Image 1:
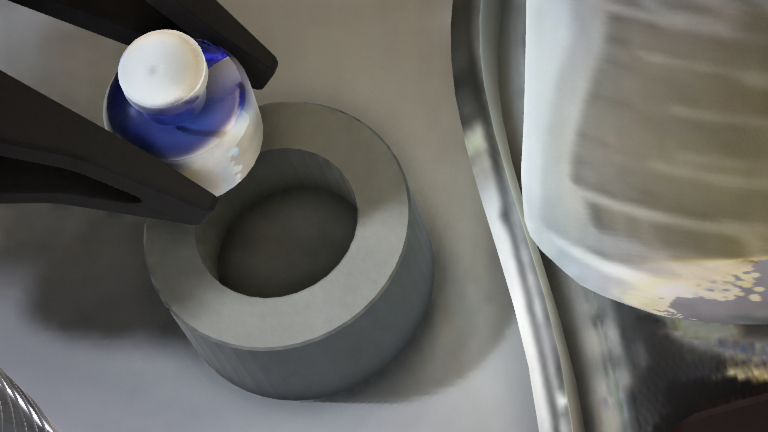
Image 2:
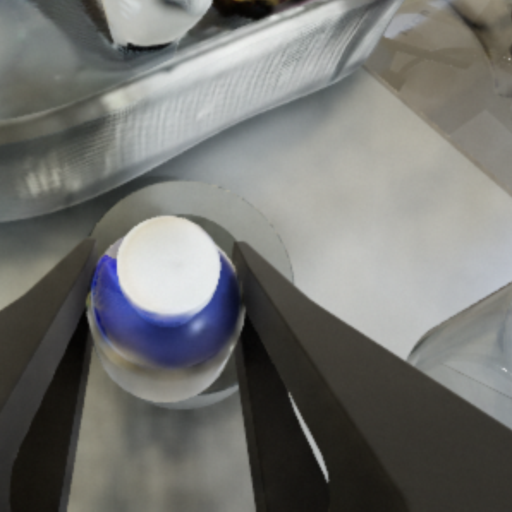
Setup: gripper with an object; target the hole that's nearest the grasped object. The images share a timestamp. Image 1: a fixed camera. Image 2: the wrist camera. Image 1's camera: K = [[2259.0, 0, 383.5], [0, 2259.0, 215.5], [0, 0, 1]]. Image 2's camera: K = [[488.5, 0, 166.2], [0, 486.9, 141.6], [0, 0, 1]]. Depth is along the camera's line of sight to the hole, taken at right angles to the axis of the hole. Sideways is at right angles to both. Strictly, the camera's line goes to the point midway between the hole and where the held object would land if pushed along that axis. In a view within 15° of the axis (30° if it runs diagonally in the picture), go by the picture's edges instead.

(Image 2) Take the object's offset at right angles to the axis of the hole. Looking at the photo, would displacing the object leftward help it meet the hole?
No

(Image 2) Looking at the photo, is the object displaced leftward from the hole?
Yes

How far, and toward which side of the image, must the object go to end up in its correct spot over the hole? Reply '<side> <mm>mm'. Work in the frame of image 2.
right 3.5mm

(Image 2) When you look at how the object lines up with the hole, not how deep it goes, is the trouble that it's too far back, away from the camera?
No

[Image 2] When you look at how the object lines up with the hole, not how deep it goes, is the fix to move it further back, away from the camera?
Yes

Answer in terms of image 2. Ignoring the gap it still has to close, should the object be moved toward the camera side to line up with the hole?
No

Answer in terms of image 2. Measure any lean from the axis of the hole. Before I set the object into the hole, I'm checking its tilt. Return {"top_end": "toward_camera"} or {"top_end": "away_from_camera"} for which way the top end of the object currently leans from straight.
{"top_end": "away_from_camera"}
